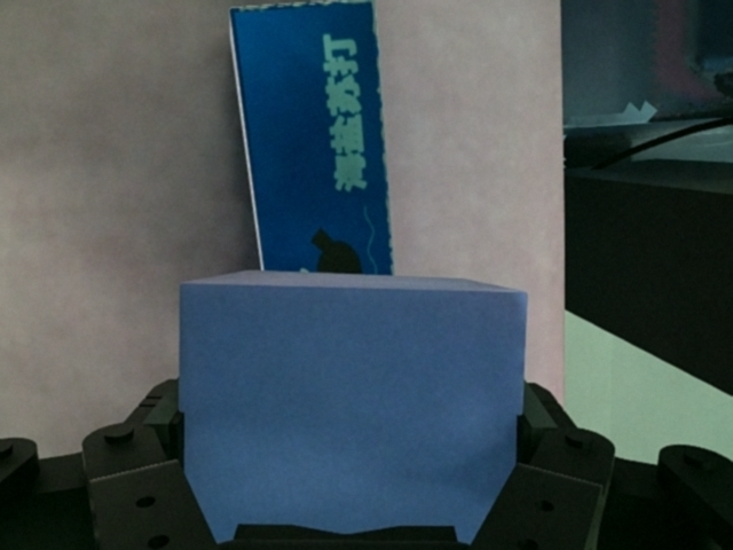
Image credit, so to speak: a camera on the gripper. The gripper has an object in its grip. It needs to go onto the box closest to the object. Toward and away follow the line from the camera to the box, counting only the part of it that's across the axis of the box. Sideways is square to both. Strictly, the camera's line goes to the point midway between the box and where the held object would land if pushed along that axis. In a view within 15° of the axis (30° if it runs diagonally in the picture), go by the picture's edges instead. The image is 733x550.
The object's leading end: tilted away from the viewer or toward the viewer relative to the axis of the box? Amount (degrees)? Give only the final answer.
away, 15 deg
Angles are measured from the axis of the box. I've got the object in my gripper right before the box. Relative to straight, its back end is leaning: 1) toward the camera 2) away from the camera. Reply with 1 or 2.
1
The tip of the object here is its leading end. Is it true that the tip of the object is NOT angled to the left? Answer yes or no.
yes
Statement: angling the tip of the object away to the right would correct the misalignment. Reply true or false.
false
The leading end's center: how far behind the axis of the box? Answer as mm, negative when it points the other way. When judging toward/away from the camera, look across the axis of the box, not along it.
12
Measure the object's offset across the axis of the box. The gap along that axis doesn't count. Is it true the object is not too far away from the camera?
No
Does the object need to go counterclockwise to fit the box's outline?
Yes
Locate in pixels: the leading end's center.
(352, 384)
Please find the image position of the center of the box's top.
(337, 327)
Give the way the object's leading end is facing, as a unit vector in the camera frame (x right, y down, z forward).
[-0.01, -0.03, 1.00]
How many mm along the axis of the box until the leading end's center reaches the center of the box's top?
20 mm
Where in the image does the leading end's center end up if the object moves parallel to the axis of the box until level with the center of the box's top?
(341, 361)
